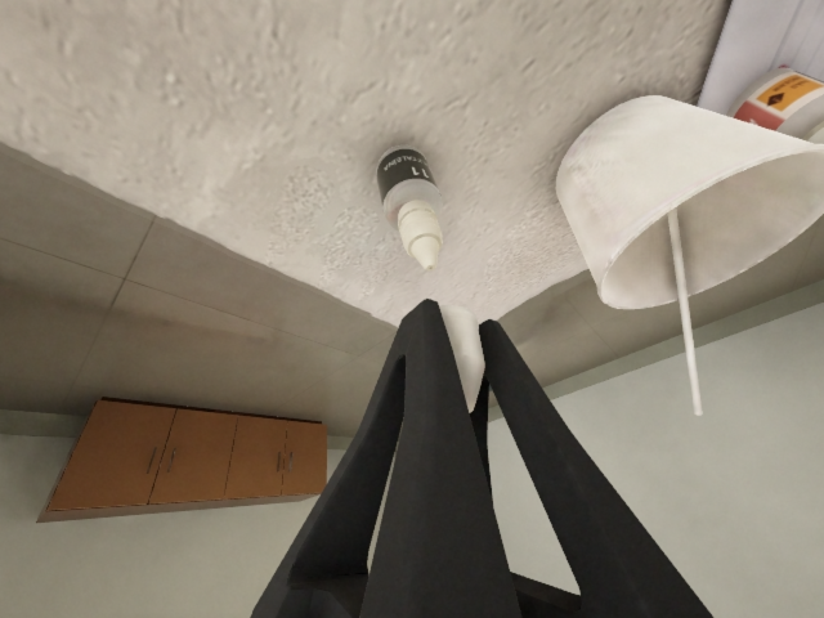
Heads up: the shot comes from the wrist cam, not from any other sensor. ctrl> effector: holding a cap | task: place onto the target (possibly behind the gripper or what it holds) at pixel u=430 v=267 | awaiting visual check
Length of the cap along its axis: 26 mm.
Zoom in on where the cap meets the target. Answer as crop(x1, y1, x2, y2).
crop(400, 240, 530, 370)
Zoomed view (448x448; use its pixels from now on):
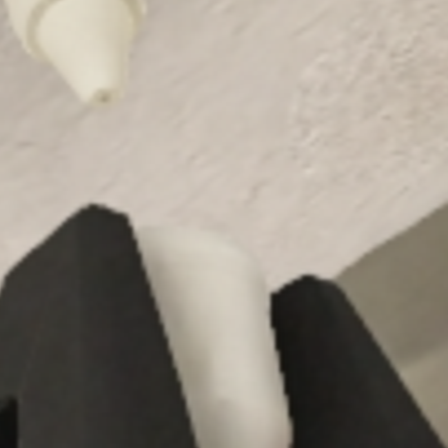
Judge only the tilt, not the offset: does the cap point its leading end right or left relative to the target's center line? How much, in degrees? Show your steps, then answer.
Leading end at (150, 289)
10 mm back along its center line: (163, 396)
If it were straight, that would be at (177, 393)
The difference has a component of 13.7 px left
At about 12.58 px/mm, that's 13.7 / 12.58 = 1.1 mm
Its rear end leans asin(1.1 / 10) = 6° that way, so its leading end points right
So: 6° right
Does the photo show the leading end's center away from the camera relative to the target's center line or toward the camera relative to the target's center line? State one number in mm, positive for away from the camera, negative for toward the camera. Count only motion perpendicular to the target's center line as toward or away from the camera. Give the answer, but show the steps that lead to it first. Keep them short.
Leading end at (150, 289), target at (104, 97)
Gap along the axis ≈ 17.6 mm
Pushed straight on, it lands at (110, 135)
Its miss has a component of 38.0 px away from the camera
Scale that way ≈ 7.09 px/mm
Offset = 38.0 / 7.09 = 5.4 mm
So: +5.4
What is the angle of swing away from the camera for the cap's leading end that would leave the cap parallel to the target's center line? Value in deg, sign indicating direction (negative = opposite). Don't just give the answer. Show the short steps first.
If it were straight, the cap would be seen about 59° from end-on
It's seen about 59° from end-on
Its rear end leans 59 - 59 = 0°
So: 0
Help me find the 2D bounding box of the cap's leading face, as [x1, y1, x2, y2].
[37, 223, 265, 344]
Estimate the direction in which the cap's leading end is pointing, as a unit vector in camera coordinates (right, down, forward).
[-0.05, -0.82, 0.56]
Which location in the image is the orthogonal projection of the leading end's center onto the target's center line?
(146, 255)
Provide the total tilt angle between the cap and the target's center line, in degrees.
6
